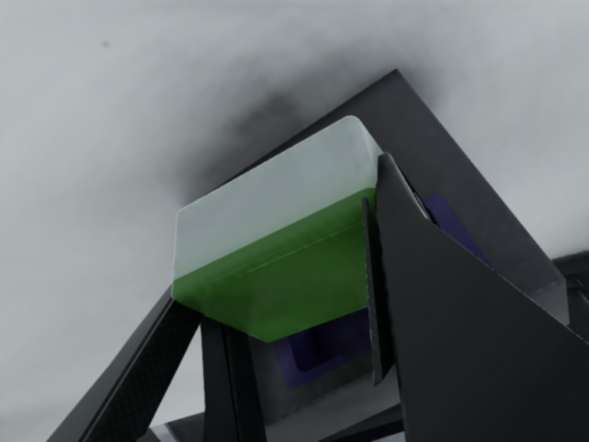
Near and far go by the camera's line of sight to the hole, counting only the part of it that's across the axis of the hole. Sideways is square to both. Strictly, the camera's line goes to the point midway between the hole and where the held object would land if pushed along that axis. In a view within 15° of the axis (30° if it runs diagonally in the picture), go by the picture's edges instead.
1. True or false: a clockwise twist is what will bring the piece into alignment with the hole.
False

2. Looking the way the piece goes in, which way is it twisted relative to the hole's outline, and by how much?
Clockwise, 10.3°

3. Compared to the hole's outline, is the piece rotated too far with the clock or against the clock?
with

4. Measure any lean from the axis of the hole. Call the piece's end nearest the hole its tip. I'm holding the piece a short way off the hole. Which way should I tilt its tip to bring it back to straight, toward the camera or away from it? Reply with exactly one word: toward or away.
away

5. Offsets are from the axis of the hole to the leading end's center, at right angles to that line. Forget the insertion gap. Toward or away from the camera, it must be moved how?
Toward the camera
